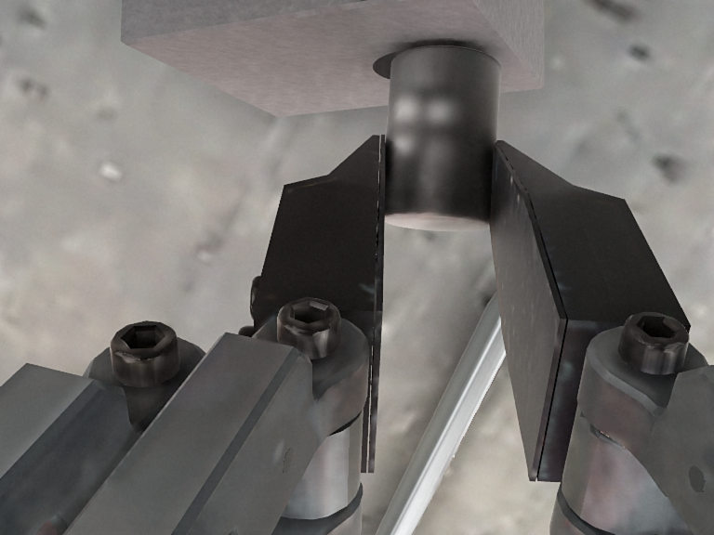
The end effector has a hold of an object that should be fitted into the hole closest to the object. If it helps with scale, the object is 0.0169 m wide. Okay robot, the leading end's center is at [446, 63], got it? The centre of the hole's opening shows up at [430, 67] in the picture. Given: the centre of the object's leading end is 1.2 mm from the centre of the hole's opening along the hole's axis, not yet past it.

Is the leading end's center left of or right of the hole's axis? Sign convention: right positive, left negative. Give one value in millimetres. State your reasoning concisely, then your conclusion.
Leading end at [446, 63], hole at [430, 67]
Gap along the axis ≈ 1.2 mm
Pushed straight in, it lands at [446, 55]
Its miss has a component of 16.0 px right
Scale that way ≈ 6.34 px/mm
Offset = 16.0 / 6.34 = 2.5 mm
Answer: 2.5
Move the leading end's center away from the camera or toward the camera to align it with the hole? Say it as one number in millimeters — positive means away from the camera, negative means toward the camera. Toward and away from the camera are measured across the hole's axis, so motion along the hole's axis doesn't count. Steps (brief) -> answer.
Leading end at [446, 63], hole at [430, 67]
Gap along the axis ≈ 1.2 mm
Pushed straight in, it lands at [446, 55]
Its miss has a component of 11.3 px toward the camera
Scale that way ≈ 2.02 px/mm
Offset = 11.3 / 2.02 = 5.6 mm
Answer: 5.6
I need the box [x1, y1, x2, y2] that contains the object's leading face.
[391, 44, 501, 80]
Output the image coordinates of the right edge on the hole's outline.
[488, 66]
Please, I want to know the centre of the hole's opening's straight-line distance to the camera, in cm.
14.1 cm
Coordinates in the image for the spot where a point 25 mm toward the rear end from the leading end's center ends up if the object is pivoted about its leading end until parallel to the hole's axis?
[445, 223]
